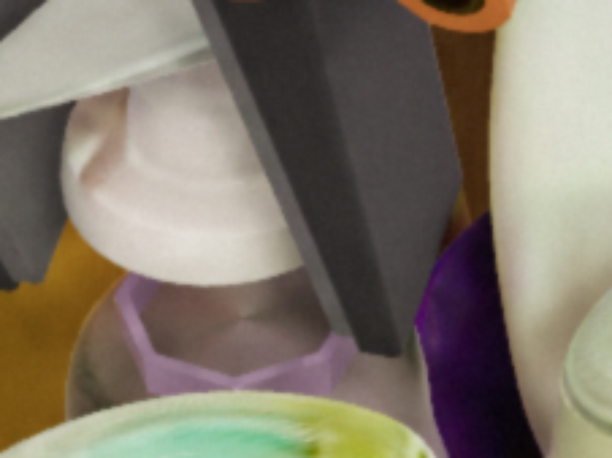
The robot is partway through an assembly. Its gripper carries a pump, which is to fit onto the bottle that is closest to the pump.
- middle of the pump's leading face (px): x=218, y=185
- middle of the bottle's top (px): x=242, y=294
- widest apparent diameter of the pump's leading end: 311 px
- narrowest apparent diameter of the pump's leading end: 208 px
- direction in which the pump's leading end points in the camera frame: [0.07, 0.67, 0.74]
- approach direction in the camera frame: [0.09, 0.64, 0.76]
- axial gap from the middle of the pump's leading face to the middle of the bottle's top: 17.0 mm
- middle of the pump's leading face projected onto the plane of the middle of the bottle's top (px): x=232, y=304
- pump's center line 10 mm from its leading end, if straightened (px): x=209, y=110
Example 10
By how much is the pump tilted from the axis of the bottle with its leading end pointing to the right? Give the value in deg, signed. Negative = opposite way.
-1
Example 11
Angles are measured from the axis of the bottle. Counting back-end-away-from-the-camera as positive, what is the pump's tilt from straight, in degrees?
2 degrees
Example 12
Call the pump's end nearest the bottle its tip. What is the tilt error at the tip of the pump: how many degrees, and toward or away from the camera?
2° toward the camera
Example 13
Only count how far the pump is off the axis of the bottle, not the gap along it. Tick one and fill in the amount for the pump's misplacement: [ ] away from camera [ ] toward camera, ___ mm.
Toward camera, 1.3 mm
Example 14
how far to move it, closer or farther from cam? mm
farther, 1.3 mm
